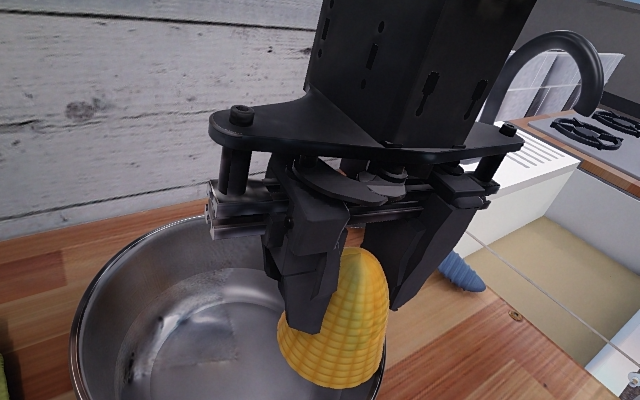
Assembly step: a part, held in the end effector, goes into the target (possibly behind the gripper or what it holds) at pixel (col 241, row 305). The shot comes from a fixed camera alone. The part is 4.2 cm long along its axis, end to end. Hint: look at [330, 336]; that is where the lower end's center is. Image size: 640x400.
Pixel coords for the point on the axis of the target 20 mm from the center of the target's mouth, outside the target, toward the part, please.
[244, 270]

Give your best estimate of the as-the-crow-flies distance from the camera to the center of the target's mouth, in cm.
15.3 cm

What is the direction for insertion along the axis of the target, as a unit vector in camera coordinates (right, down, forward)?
[-0.18, 0.80, 0.58]

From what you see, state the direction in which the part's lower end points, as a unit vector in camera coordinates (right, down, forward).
[-0.23, 0.83, 0.51]

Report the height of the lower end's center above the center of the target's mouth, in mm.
1.7

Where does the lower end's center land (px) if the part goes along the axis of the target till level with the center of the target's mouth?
[329, 339]

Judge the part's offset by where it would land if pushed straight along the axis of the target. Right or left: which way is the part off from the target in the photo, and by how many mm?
Right, 36.0 mm

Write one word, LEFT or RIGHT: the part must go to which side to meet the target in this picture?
LEFT

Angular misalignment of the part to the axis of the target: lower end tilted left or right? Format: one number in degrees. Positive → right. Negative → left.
-2

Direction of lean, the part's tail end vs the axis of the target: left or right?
right

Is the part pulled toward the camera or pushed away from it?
pulled

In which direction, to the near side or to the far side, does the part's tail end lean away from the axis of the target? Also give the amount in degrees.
4° to the far side

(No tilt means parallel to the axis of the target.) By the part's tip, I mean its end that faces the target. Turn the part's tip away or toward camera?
away

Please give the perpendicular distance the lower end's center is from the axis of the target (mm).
36.8
